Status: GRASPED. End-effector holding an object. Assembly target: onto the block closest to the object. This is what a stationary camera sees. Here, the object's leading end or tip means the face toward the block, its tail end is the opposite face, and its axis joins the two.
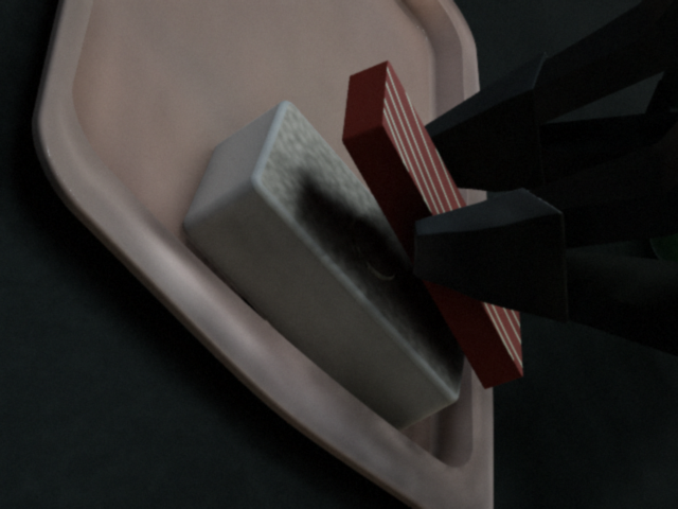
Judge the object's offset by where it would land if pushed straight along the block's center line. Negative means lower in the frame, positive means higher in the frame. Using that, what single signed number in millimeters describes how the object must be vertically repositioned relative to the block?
+2.4 mm
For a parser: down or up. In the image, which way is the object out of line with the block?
down
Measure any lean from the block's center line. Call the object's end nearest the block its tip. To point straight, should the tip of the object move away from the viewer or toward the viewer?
away
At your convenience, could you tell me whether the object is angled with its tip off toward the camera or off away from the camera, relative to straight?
Toward
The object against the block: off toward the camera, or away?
toward the camera
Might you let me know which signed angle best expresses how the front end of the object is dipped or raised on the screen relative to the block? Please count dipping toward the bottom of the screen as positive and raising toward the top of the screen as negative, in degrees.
-10°
